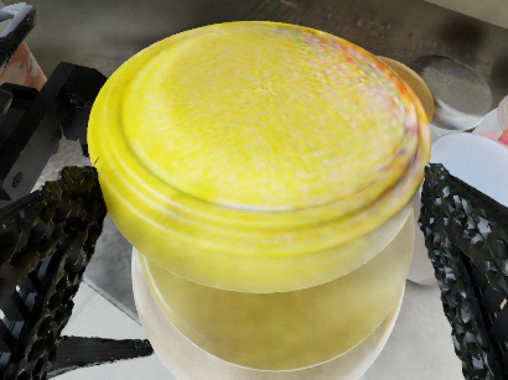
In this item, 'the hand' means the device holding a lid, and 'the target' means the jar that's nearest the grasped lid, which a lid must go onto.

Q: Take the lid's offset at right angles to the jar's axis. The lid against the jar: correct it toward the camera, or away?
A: toward the camera
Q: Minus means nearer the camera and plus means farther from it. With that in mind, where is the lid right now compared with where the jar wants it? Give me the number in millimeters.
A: +16.8 mm
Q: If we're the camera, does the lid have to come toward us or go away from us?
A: toward us
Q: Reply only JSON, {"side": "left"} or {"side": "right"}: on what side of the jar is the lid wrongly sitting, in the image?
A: {"side": "left"}
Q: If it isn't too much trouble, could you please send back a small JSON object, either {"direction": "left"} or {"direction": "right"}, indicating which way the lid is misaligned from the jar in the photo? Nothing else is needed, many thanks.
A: {"direction": "left"}
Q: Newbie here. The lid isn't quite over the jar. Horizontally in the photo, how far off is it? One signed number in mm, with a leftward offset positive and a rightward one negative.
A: +6.6 mm
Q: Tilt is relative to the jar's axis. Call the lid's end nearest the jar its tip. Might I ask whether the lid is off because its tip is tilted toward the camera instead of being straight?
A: Yes
